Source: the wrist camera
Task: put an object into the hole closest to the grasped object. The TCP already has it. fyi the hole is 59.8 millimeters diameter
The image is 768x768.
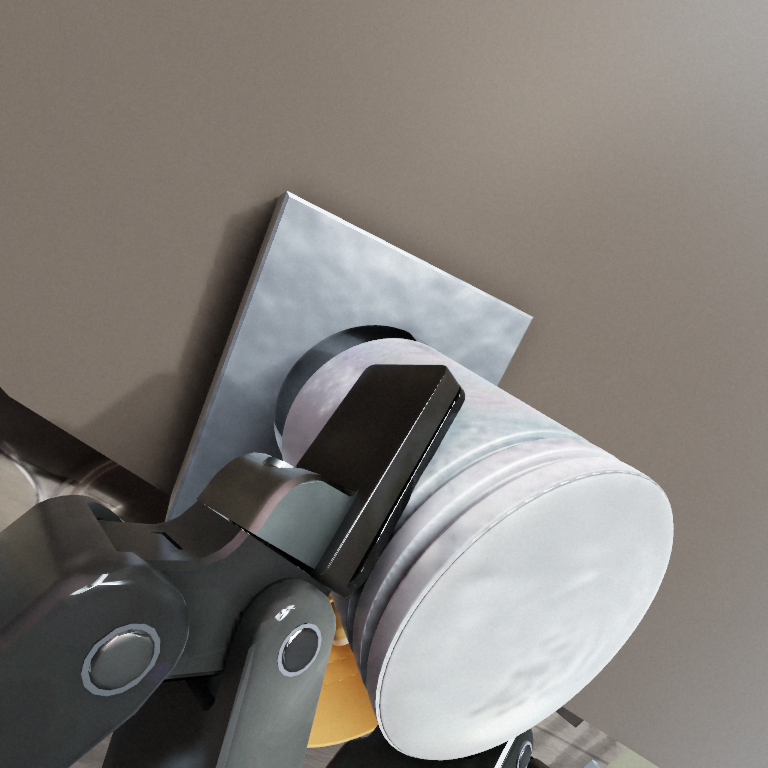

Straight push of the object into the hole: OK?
Not yet. Tilt the object's back end 5.2° left, pivoting on its leading end. Then push it straight in.
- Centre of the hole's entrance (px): x=368, y=415
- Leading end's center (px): x=381, y=433
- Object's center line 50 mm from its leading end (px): x=480, y=551
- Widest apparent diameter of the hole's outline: 185 px
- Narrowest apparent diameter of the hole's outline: 160 px
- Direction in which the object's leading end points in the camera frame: [-0.40, -0.37, 0.84]
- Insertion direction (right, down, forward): [-0.31, -0.35, 0.89]
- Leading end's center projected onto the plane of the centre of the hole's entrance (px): x=368, y=414
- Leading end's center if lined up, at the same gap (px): x=381, y=434
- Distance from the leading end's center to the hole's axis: 0.3 mm
